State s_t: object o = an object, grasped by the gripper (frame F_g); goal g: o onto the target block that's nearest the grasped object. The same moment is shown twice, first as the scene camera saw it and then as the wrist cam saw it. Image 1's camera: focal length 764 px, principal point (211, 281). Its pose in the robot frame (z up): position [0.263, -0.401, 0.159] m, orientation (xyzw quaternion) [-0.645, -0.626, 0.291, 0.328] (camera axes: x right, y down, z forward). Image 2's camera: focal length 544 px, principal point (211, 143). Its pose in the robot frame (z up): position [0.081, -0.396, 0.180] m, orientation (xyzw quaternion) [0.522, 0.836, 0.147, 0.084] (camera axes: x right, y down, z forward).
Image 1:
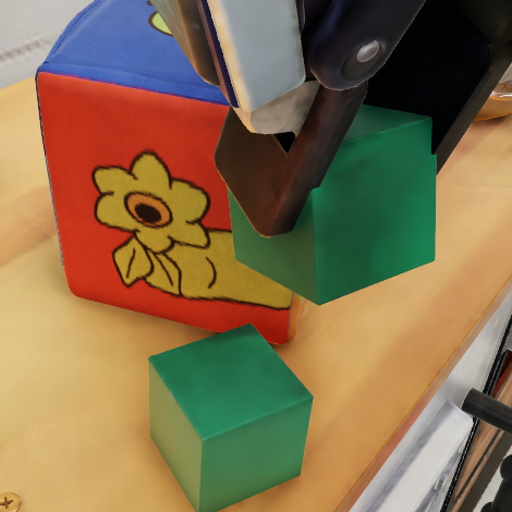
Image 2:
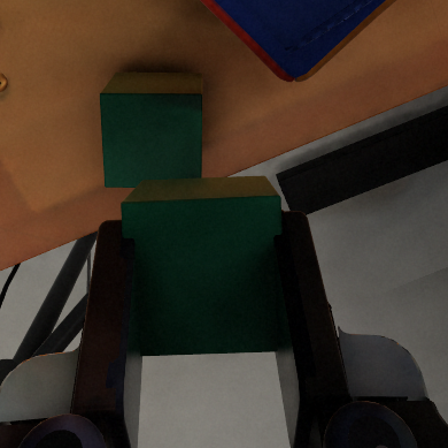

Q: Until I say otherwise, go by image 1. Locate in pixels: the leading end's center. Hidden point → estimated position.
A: (331, 261)
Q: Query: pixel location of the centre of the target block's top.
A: (229, 375)
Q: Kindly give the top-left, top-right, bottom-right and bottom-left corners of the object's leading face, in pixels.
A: (234, 260), (342, 224), (436, 261), (318, 307)
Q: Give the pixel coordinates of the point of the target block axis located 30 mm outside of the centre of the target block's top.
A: (236, 275)
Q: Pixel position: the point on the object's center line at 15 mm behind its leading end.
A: (328, 191)
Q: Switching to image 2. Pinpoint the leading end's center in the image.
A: (206, 238)
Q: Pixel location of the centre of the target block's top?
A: (151, 142)
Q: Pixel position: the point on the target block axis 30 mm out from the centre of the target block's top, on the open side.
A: (140, 184)
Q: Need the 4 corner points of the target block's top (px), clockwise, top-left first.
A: (98, 92), (202, 93), (202, 189), (103, 188)
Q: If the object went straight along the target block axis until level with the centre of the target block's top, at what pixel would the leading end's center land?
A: (205, 178)
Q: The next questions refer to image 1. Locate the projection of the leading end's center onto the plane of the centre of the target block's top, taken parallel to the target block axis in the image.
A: (311, 385)
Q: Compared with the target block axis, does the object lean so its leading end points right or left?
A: Right
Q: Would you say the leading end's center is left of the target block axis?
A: No
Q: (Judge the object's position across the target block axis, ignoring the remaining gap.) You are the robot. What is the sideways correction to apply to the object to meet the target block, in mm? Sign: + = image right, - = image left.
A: -19.4 mm
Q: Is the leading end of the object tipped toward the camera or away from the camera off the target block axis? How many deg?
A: Toward, 12°
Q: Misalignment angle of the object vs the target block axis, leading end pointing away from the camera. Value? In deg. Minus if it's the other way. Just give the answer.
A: -12
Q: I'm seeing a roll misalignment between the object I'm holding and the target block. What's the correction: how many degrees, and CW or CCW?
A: 3° CW
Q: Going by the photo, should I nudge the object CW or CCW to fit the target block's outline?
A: Nudge it 3° CW.
